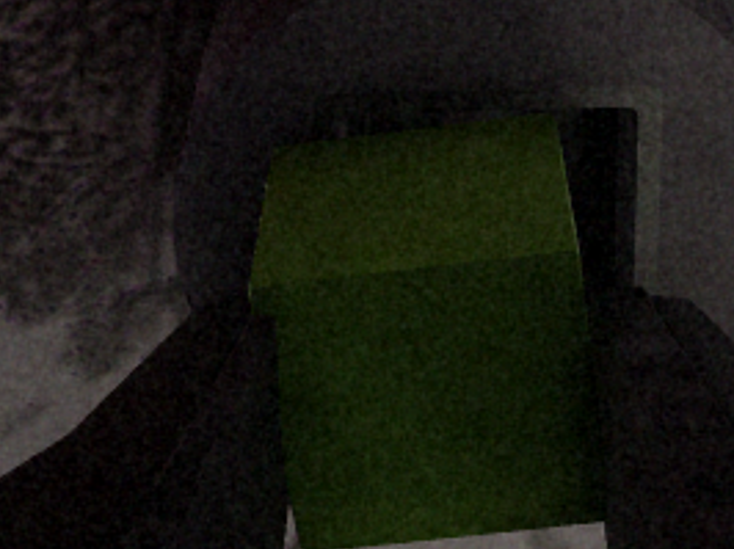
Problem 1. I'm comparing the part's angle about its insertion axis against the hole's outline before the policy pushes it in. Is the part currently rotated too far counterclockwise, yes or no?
Yes.

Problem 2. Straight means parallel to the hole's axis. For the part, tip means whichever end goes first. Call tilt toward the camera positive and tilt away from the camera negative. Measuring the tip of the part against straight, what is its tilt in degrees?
-4°

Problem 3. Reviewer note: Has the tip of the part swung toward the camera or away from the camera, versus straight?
The tip has swung 4° away from the camera.

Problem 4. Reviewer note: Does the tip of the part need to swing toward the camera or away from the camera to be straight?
The tip needs to swing 4° toward the camera.

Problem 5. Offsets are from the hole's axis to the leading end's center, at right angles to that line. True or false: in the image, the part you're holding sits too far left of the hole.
True

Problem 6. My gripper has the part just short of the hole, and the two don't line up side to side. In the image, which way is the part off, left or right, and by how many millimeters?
Left, 5.3 mm

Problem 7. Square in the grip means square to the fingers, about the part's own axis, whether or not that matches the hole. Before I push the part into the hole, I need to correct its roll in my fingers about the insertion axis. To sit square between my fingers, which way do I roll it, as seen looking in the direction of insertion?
Clockwise
